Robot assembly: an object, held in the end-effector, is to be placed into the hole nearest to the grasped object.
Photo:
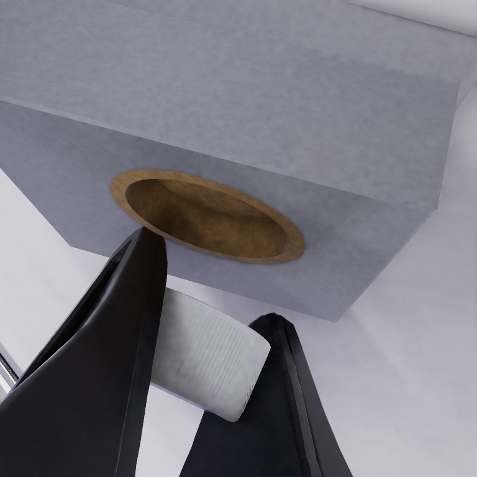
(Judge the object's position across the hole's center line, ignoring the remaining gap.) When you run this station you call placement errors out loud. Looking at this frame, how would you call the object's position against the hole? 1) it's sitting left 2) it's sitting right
2
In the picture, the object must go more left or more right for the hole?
More left
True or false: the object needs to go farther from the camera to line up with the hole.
False
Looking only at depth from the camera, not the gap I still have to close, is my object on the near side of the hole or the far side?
It's on the far side.
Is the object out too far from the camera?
Yes
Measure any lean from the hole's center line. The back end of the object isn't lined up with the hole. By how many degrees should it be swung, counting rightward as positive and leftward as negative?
+8°
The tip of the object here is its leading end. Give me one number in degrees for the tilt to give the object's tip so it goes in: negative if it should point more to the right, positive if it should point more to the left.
+8°
